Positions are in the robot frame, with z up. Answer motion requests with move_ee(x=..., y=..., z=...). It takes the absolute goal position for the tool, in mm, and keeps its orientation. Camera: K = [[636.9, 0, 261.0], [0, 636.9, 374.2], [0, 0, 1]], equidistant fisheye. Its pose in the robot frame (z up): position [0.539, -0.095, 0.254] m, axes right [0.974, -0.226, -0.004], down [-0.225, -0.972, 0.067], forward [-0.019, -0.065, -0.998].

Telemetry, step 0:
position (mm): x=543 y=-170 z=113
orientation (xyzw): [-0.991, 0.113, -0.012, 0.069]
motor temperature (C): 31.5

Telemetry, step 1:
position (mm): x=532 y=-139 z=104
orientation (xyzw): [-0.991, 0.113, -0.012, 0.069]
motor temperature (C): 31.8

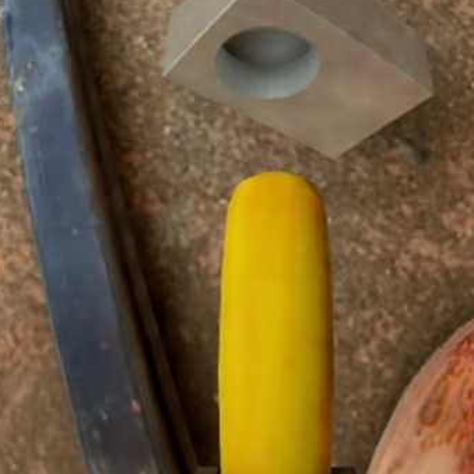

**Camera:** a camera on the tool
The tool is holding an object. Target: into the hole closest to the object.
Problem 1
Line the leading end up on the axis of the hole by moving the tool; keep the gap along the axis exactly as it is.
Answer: move_ee(x=530, y=-134, z=114)
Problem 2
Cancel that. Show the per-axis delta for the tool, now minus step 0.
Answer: x=-11 y=31 z=-9
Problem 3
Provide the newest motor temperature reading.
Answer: 31.8 C
